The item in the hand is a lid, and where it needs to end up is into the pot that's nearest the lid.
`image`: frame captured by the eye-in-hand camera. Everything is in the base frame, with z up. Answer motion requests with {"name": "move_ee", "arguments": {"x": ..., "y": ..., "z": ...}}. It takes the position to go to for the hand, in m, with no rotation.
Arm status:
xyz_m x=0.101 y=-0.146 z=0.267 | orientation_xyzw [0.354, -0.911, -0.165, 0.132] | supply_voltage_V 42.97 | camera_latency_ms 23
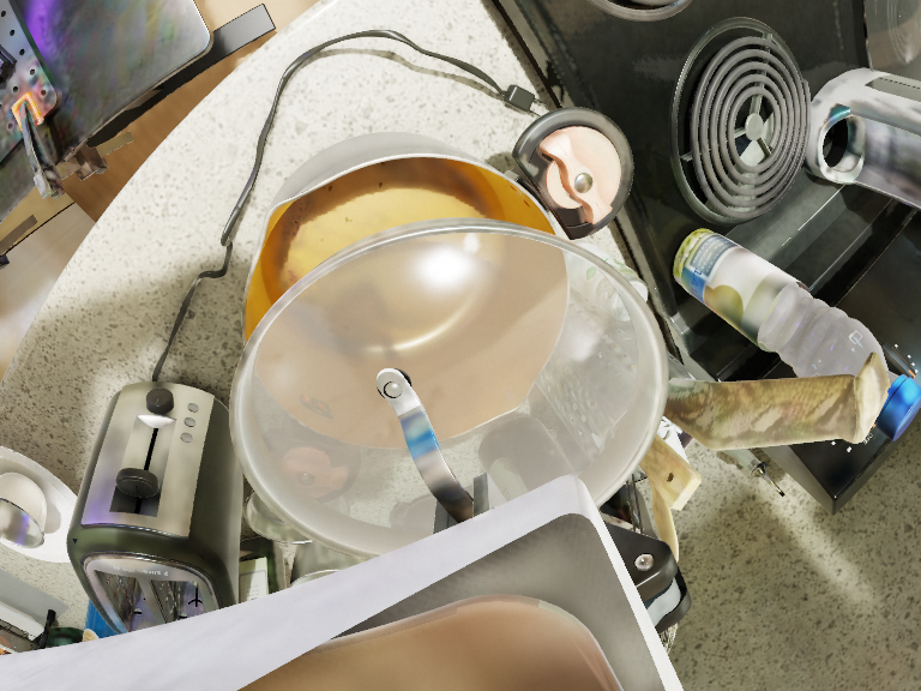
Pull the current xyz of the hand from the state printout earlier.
x=0.101 y=-0.146 z=0.267
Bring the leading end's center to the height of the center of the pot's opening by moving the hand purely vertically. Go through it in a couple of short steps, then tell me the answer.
Now at x=0.101 y=-0.146 z=0.267
Move by x=0.000 y=0.000 z=-0.075
x: 0.101 + 0.000 = 0.101
y: -0.146 + 0.000 = -0.146
z: 0.267 - 0.075 = 0.192
Answer: {"name": "move_ee", "arguments": {"x": 0.101, "y": -0.146, "z": 0.192}}
